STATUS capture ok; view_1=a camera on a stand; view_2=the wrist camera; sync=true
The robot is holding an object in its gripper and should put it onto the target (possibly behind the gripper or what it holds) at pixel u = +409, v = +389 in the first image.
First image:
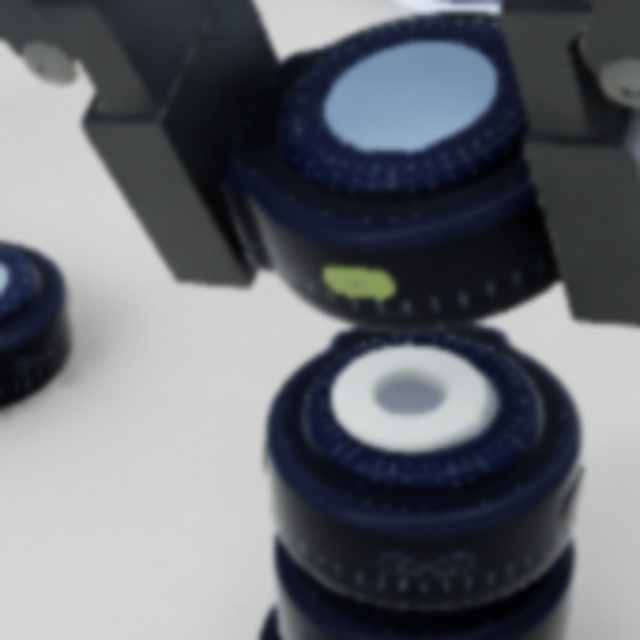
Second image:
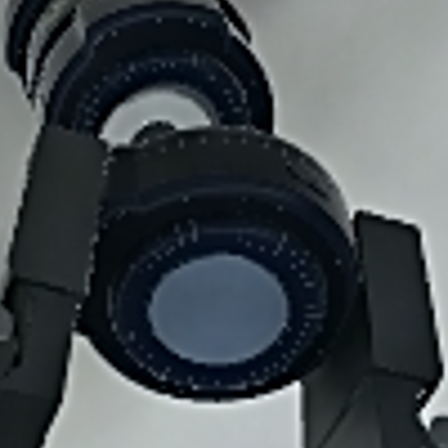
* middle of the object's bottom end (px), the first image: (428, 207)
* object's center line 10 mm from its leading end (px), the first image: (404, 114)
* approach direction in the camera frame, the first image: [0.06, 0.85, 0.52]
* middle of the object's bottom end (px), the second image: (207, 235)
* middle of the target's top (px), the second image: (157, 147)
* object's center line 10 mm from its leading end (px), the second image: (209, 295)
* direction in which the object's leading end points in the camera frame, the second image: [-0.03, -0.47, 0.88]
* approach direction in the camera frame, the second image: [-0.22, -0.32, 0.92]
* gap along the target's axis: 20.4 mm
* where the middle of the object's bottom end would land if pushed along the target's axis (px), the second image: (173, 156)
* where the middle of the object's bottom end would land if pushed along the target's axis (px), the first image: (430, 399)

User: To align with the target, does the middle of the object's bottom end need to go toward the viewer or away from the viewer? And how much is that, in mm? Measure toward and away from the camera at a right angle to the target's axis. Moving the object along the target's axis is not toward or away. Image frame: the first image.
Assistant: 1.4 mm away

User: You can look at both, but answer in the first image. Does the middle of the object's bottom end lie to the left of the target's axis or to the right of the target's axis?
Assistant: right

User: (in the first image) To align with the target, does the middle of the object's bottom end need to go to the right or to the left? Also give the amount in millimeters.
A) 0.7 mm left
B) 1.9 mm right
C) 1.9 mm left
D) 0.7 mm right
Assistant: C

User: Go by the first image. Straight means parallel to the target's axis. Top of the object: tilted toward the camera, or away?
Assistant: Toward

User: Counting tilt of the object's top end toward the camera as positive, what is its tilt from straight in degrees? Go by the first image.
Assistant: 9°

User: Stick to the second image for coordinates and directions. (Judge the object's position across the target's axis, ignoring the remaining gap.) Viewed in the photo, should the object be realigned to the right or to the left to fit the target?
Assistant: Left

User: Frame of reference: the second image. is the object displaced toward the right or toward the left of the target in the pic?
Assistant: toward the right
